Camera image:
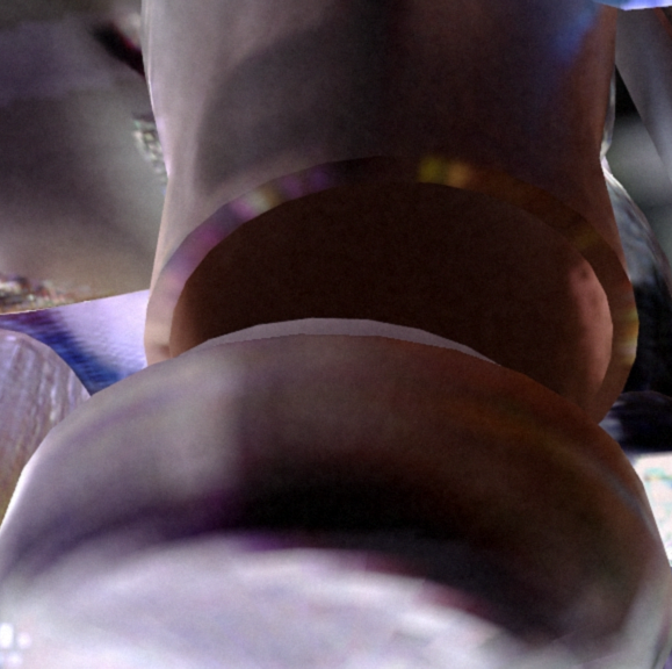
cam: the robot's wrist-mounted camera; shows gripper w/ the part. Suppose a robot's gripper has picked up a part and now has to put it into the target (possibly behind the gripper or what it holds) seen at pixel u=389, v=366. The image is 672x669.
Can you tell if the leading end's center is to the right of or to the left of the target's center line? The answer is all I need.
Left

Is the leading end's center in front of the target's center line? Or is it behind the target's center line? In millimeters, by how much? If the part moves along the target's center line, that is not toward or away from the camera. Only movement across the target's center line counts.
0.2 mm in front

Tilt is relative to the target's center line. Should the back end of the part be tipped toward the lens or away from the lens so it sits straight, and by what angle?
Away from the lens, 4°

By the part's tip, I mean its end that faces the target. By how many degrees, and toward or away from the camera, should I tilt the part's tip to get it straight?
4 degrees, toward the camera.

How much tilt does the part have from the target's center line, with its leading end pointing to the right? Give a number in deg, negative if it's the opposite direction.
0

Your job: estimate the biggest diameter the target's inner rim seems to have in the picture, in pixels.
441

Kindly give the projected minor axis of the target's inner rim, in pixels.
314

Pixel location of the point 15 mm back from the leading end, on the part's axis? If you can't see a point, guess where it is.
(332, 590)

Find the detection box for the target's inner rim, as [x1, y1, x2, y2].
[171, 181, 611, 496]

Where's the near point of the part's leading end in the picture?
(326, 317)

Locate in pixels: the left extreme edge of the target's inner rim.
(170, 368)

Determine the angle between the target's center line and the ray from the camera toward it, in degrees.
46

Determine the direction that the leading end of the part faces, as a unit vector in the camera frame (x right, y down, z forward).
[0.00, -0.64, 0.77]

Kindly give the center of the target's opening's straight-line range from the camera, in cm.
14.1 cm

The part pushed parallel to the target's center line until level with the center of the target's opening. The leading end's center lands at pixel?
(337, 366)
